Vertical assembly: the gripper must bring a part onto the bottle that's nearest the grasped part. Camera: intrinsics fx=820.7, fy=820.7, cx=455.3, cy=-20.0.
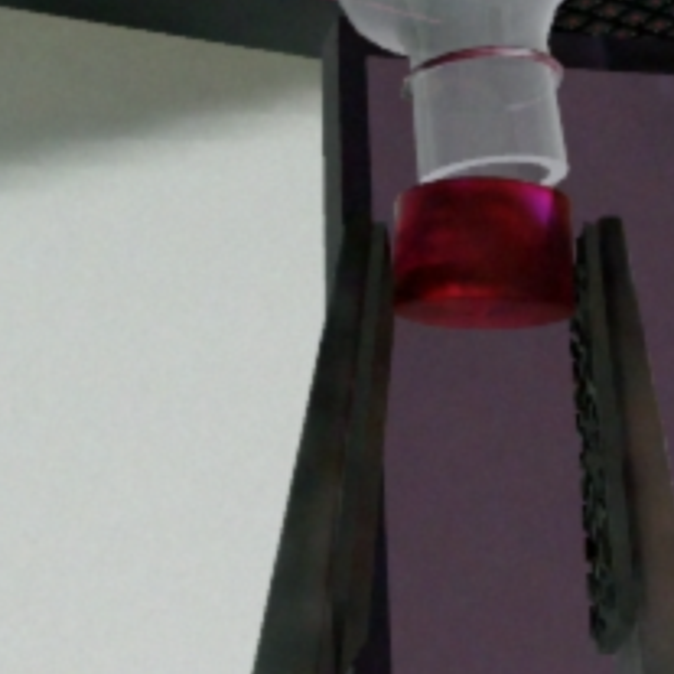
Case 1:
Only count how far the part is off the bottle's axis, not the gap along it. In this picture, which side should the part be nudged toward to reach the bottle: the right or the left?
It should be nudged toward the right.
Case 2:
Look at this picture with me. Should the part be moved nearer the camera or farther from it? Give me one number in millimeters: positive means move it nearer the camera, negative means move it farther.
+5.2 mm
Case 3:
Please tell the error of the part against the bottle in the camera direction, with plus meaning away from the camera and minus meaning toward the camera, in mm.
+5.2 mm
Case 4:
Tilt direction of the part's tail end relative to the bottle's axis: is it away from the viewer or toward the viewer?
toward
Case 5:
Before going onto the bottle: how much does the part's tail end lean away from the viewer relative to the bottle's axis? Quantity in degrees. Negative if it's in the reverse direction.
-2
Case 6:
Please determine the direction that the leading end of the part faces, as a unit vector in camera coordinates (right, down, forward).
[0.01, -0.85, 0.52]
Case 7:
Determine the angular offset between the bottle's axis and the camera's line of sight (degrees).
74°
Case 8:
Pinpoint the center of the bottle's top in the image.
[493, 179]
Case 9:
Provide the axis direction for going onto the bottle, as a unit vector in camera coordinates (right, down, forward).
[-0.09, -0.87, 0.49]
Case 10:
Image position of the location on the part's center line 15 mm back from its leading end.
[482, 297]
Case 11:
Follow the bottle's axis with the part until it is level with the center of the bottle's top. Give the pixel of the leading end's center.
[480, 189]
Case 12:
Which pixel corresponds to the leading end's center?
[482, 204]
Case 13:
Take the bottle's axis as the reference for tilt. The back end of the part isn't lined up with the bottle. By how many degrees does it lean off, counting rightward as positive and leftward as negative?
-6°
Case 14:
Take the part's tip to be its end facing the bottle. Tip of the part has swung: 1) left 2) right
2
